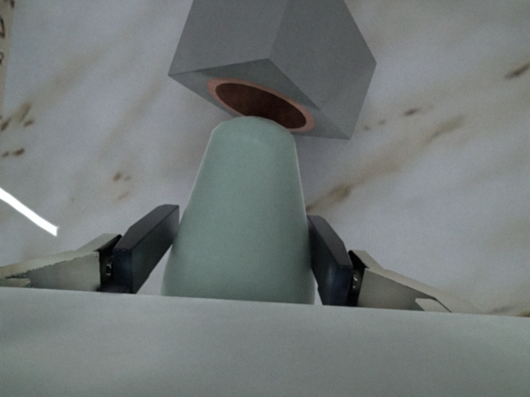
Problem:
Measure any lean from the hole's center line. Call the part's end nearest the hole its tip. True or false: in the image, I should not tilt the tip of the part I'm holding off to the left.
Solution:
True
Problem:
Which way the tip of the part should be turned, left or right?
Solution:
It should be turned to the right.
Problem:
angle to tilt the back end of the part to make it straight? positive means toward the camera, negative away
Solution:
+13°
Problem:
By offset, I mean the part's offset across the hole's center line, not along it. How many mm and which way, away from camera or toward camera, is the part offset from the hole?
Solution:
14.0 mm toward the camera.
